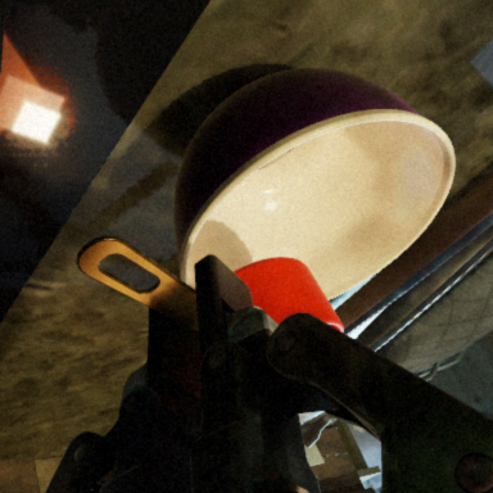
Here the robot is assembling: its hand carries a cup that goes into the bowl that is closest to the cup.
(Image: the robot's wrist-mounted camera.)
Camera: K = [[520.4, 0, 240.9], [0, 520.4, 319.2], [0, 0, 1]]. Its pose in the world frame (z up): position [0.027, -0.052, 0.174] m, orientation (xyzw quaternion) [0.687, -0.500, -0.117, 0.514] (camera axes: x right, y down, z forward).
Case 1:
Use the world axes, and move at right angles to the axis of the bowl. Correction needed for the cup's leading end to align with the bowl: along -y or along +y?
-y

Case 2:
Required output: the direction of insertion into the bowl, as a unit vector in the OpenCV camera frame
[-0.35, -0.82, 0.44]

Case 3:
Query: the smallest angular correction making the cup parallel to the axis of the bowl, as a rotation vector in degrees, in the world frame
[-4, 0, 0]

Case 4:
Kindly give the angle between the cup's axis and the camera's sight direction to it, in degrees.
64

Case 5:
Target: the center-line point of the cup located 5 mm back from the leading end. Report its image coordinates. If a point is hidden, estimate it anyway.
[254, 303]

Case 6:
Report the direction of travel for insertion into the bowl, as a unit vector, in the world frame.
[0.00, 0.00, -1.00]

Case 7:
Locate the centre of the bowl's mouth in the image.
[320, 239]

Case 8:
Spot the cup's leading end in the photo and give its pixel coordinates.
[249, 293]

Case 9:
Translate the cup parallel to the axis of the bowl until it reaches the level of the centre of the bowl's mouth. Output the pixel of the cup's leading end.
[245, 286]

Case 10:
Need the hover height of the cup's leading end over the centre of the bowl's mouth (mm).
3.7

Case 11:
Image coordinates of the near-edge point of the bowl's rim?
[290, 149]

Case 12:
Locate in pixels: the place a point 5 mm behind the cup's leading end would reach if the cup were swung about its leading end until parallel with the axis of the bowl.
[253, 303]

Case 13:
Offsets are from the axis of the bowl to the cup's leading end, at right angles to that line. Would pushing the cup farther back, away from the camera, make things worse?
Yes

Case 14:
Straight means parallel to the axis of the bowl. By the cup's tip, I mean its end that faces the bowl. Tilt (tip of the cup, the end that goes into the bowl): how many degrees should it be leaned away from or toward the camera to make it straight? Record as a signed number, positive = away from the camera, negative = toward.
3°

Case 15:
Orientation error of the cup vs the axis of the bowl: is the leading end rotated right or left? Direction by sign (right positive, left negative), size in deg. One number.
-2
